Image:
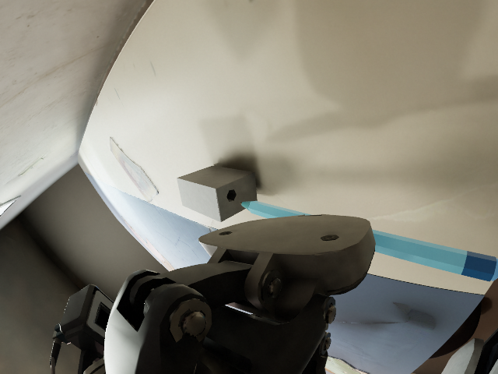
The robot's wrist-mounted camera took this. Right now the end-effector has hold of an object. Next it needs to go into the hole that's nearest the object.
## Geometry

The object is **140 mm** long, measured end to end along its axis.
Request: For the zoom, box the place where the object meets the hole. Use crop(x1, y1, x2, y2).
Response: crop(210, 150, 310, 250)
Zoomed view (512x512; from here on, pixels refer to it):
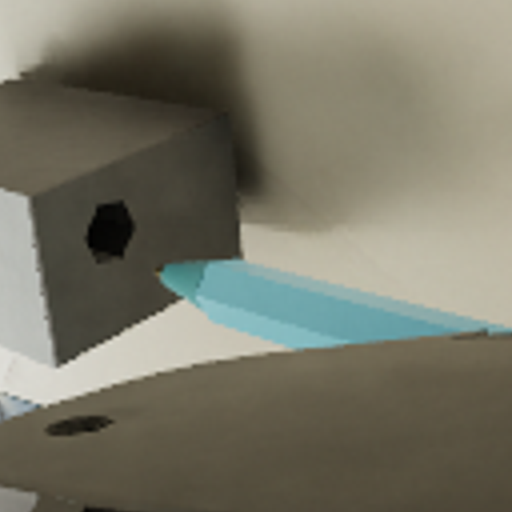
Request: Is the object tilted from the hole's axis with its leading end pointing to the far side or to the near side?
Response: Far side
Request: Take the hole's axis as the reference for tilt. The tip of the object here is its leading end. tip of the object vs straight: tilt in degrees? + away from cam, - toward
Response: +11.8°
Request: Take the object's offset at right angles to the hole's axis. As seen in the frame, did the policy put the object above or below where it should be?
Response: Below
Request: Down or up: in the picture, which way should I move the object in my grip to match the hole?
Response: up
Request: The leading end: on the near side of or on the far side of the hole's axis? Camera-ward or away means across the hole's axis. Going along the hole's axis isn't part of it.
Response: Near side
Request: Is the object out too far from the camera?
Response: No
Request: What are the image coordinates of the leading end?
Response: [155, 270]
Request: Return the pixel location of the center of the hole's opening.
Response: [110, 232]
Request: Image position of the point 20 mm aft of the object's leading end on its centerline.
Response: [254, 299]
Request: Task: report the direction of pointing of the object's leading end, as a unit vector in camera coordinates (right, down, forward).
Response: [-0.59, -0.11, 0.80]
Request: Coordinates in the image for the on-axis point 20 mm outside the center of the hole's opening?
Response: [221, 263]
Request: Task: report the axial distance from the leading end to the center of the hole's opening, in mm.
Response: 11.4
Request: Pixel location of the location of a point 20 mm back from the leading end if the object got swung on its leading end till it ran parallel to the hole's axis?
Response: [278, 306]
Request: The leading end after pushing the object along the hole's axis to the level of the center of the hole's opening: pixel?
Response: [94, 251]
